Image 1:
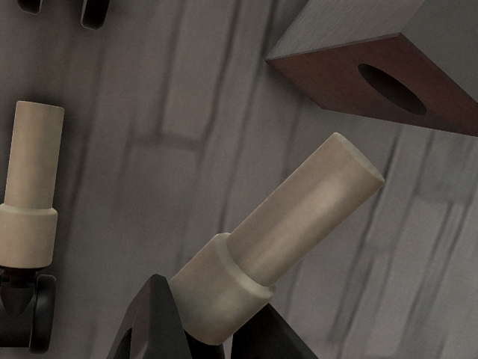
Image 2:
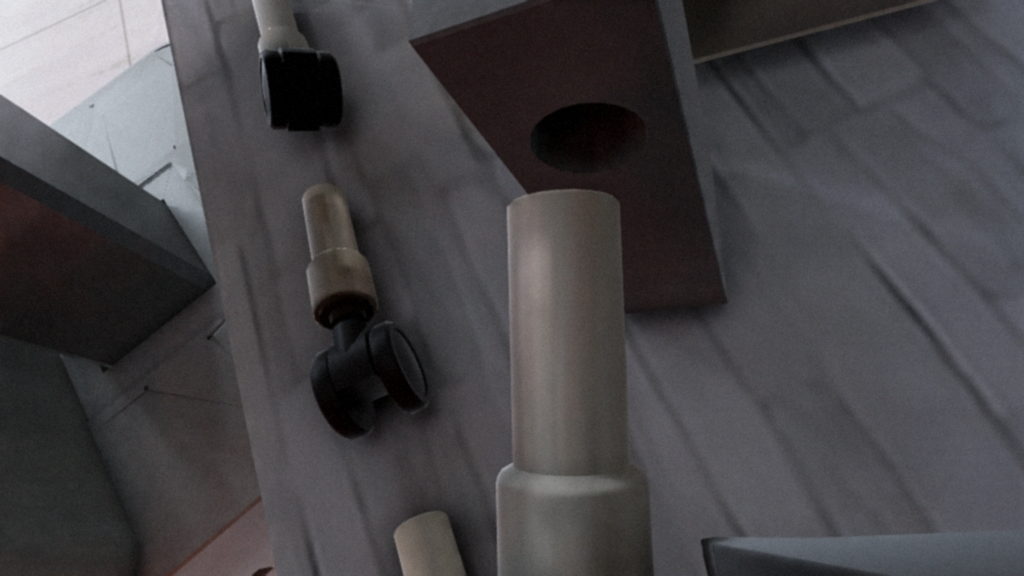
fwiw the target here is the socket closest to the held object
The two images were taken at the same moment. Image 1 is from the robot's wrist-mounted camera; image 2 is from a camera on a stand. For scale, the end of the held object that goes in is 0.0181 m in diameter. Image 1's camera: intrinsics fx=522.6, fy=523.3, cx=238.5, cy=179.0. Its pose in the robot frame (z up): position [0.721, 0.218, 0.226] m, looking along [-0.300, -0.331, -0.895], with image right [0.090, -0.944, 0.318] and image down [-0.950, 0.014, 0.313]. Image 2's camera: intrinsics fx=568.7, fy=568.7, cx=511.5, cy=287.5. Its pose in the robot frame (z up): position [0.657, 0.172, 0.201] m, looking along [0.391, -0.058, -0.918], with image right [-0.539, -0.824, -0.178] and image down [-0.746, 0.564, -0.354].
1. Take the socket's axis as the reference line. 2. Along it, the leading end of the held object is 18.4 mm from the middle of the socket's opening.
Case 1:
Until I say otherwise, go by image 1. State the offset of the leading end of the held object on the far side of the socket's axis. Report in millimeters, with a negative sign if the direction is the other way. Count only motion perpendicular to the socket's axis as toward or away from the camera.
-11.7

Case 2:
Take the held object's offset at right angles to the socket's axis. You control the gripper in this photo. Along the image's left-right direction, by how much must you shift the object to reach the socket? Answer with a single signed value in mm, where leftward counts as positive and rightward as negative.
+3.8 mm

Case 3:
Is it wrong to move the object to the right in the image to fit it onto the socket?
Yes

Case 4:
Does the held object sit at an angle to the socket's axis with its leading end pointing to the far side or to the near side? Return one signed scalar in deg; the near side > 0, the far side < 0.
13

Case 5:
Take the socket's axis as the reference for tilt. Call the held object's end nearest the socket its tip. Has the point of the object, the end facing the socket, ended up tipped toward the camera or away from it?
Toward the camera

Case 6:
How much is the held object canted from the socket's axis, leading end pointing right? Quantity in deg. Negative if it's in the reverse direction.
8
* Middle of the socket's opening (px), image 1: [391, 90]
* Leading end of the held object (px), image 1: [360, 156]
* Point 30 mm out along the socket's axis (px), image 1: [314, 188]
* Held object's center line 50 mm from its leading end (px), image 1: [211, 297]
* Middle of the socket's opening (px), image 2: [588, 141]
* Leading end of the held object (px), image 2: [562, 203]
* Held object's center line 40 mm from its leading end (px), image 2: [572, 495]
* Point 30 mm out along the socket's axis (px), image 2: [592, 307]
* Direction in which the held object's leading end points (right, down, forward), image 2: [-0.02, -0.99, 0.10]
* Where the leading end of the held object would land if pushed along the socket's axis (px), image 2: [561, 97]
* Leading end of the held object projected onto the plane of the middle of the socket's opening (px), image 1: [413, 89]

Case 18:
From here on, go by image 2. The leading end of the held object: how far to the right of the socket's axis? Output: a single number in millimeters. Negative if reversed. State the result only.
-4.1
